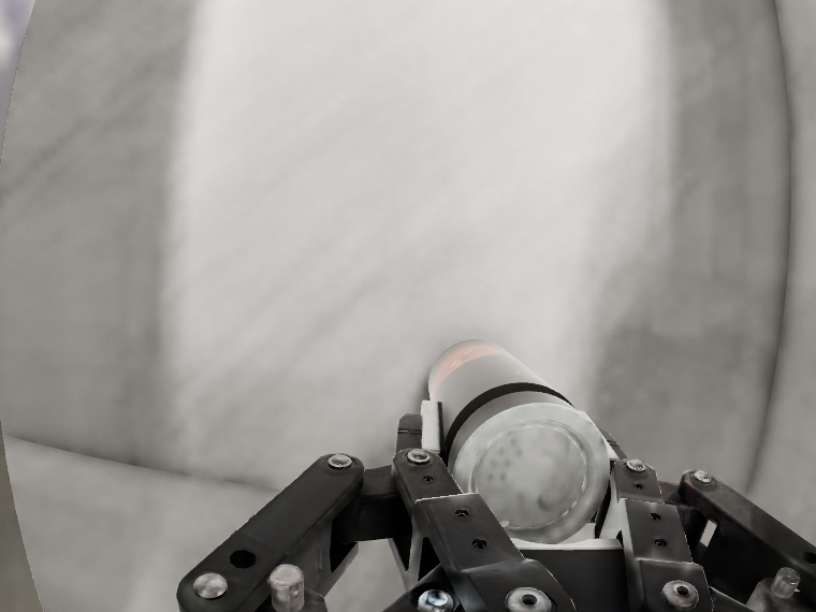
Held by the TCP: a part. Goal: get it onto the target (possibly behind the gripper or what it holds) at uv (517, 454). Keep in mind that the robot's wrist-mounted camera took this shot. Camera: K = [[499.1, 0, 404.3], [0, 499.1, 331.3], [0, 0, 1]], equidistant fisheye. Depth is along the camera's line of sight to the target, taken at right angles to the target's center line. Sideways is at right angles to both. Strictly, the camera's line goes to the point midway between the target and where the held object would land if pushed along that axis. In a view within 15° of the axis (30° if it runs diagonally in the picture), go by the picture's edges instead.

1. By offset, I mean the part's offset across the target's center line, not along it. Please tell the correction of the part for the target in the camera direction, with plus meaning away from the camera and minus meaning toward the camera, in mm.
-2.1 mm
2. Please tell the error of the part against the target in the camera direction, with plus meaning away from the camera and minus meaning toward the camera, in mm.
+2.1 mm
